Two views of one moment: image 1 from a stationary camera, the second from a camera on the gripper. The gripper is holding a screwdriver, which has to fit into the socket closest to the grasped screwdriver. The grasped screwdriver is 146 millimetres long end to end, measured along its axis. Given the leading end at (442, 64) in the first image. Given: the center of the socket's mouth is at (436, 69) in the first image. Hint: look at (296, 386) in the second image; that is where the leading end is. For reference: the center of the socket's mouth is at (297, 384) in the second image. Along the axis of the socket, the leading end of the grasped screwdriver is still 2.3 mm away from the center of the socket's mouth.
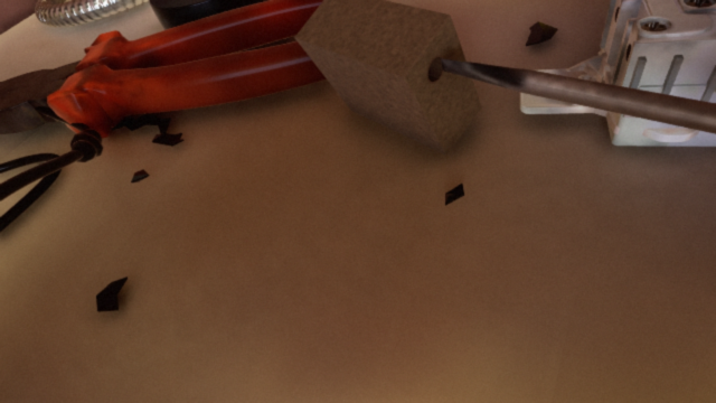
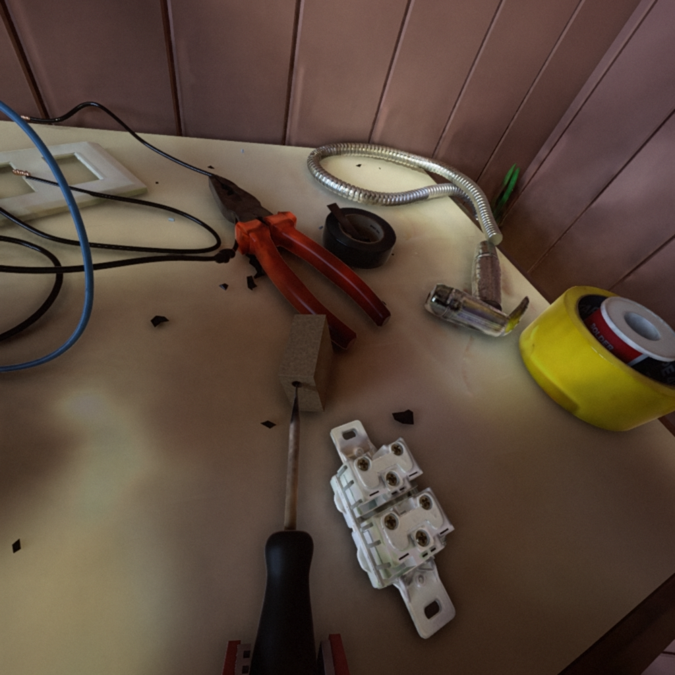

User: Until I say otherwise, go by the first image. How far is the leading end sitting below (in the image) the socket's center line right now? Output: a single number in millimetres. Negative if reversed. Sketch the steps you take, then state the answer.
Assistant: Leading end at (442, 64), socket at (436, 69)
Gap along the axis ≈ 2.3 mm
Pushed straight in, it lands at (435, 62)
Its miss has a component of 6.4 px up in the image
Scale that way ≈ 4.44 px/mm
Offset = 6.4 / 4.44 = 1.4 mm
Answer: -1.4

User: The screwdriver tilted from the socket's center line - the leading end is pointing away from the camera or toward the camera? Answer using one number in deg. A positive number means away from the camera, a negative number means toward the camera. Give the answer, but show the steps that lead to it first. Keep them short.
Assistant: Leading end at (442, 64)
30 mm back along its center line: (577, 91)
If it were straight, that would be at (566, 104)
The difference has a component of 6.4 px away from the camera
At about 1.66 px/mm, that's 6.4 / 1.66 = 3.9 mm
Its back end leans asin(3.9 / 30) = 7° that way, so its leading end points toward the camera
Answer: -7

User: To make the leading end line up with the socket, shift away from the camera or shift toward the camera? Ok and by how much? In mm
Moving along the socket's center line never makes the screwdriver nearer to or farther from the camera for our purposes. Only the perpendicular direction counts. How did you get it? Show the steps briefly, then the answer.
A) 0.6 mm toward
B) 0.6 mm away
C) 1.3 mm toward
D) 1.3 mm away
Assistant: The first image: leading end at (442, 64), socket at (436, 69)
The second image: leading end at (296, 386), socket at (297, 384)
Let g be the gap along the axis, d the offset away from the first image's camera, and s the offset downward in the first image
s ≈ -1.4 mm
In the first image it looks 1.1 mm out along the axis: 0.83 g + 0.56 d = 1.1
In the second image it looks -0.1 mm across the axis (right is positive): 0.76 d - 0.65 s = -0.1
Solving: g = 2.2 mm, d = -1.3 mm
Answer: D

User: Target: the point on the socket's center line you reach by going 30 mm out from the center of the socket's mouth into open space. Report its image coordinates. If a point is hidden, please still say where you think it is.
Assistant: (554, 108)

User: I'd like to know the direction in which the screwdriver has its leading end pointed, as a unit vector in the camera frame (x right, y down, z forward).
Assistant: [-0.78, -0.35, 0.52]

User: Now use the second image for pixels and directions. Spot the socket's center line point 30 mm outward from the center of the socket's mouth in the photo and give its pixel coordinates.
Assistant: (284, 441)

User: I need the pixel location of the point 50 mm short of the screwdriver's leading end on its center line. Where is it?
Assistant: (291, 494)

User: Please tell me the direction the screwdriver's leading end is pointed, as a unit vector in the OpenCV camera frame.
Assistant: [-0.03, -0.79, 0.61]

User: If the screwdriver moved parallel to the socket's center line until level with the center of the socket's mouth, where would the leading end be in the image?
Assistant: (297, 382)

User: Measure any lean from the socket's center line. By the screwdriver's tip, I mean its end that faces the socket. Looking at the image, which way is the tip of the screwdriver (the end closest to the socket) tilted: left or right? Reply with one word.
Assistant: left

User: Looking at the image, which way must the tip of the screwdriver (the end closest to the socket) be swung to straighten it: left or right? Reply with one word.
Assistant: right
